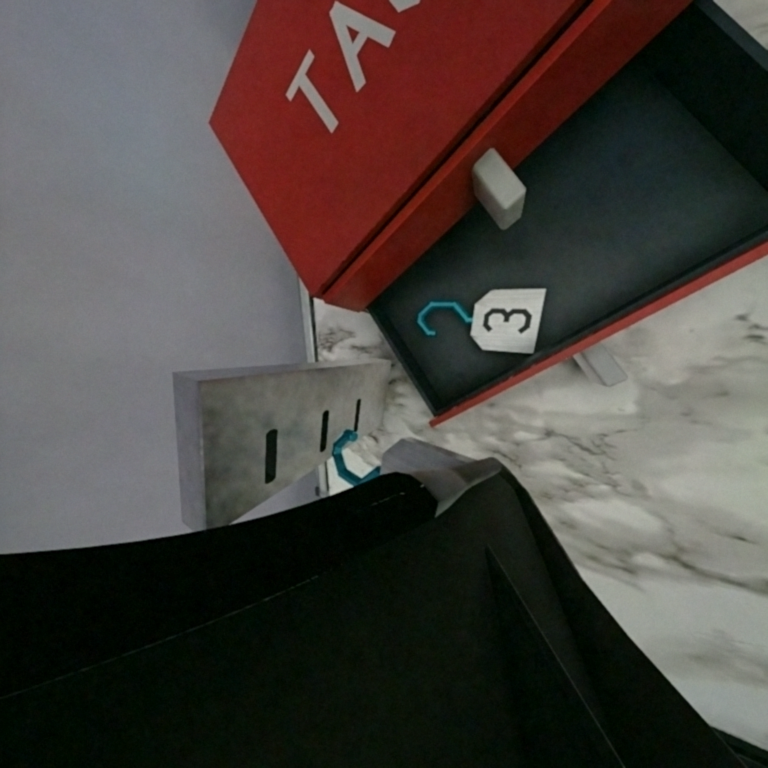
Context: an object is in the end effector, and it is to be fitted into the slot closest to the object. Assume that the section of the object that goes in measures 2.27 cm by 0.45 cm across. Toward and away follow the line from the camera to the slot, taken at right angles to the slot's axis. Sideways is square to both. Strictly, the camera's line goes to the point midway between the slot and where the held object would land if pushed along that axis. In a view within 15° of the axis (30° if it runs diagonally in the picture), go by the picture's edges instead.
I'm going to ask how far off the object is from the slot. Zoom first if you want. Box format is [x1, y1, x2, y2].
[290, 380, 420, 510]
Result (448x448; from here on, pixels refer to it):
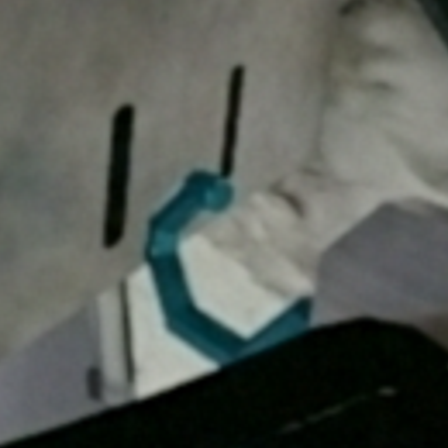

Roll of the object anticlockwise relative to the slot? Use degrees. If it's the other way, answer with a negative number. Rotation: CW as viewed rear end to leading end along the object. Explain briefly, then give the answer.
Across its leading end, its midline runs from (150, 264) to (159, 201)
Matched to the slot, that would run from (155, 263) to (155, 202)
So it's rolled about 10° clockwise
Answer: -10

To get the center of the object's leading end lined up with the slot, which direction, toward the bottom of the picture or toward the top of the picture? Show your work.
Leading end at (155, 233), slot at (118, 177)
Gap along the axis ≈ 10.4 mm
Pushed straight in, it lands at (98, 210)
Its miss has a component of 38.1 px toward the bottom of the picture
Scale that way ≈ 6.96 px/mm
Offset = 38.1 / 6.96 = 5.5 mm
Answer: up

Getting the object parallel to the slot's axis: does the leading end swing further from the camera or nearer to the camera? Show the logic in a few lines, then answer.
If it were straight, the object would be seen about 59° from end-on
It's seen about 38° from end-on
Its rear end leans 59 - 38 = 21° nearer to the camera, so its leading end points further from the camera
Answer: nearer

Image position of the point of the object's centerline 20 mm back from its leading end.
(241, 281)

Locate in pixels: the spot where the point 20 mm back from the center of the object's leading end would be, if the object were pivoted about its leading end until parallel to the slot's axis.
(276, 280)
